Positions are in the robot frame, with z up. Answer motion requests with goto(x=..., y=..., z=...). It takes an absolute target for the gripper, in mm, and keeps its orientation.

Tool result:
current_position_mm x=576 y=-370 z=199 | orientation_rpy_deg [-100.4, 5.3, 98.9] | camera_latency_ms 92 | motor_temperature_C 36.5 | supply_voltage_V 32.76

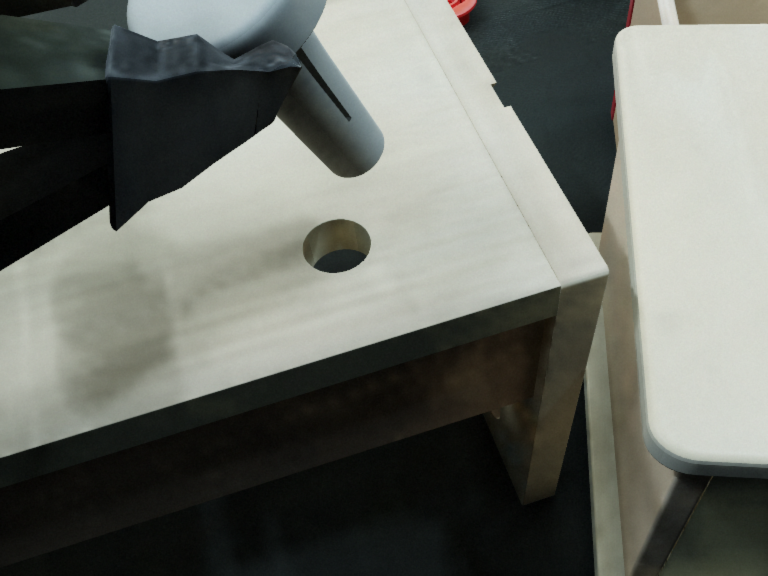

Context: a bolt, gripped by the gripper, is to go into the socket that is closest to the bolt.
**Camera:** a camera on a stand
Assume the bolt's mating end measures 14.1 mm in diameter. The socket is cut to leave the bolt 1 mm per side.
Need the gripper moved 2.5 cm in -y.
goto(x=576, y=-395, z=199)
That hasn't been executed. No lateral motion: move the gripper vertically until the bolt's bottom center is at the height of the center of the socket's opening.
goto(x=576, y=-370, z=172)
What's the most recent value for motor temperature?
36.5 C
